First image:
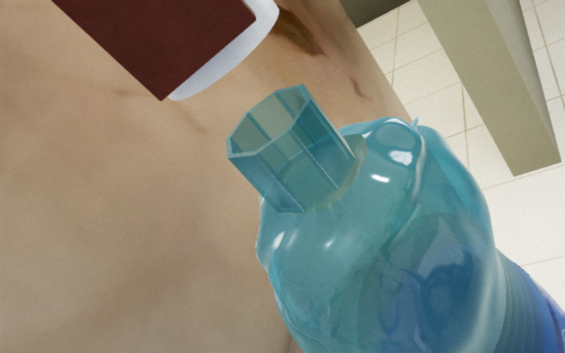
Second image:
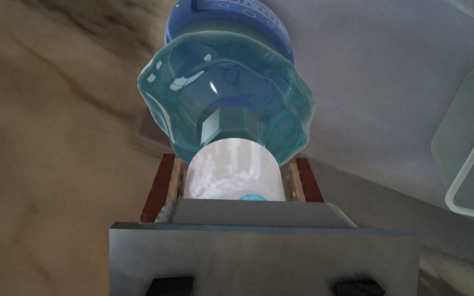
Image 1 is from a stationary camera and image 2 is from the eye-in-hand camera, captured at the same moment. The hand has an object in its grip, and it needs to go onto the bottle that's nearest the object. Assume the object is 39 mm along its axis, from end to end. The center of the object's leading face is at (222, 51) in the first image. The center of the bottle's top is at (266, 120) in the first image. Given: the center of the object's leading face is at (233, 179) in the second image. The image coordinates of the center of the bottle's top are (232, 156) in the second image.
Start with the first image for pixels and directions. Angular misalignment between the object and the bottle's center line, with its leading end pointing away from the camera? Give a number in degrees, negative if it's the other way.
-1

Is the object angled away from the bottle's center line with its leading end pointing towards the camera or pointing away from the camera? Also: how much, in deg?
towards, 1°

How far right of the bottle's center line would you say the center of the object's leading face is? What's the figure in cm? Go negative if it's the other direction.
0.21

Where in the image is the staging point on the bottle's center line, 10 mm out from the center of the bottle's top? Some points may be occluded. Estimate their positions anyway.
(240, 89)

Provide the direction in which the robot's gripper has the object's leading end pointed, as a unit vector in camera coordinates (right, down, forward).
[0.58, 0.66, 0.47]

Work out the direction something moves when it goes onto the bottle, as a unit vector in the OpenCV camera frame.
[0.57, 0.66, 0.48]

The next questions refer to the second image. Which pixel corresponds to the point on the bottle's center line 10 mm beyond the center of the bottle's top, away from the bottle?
(233, 170)

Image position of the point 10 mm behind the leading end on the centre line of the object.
(234, 197)

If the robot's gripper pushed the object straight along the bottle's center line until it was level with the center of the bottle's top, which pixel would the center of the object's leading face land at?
(232, 151)

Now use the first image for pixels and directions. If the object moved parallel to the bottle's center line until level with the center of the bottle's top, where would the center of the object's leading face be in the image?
(273, 115)

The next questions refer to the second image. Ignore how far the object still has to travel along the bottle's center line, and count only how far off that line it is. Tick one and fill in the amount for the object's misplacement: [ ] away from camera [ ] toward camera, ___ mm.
Toward camera, 2.1 mm
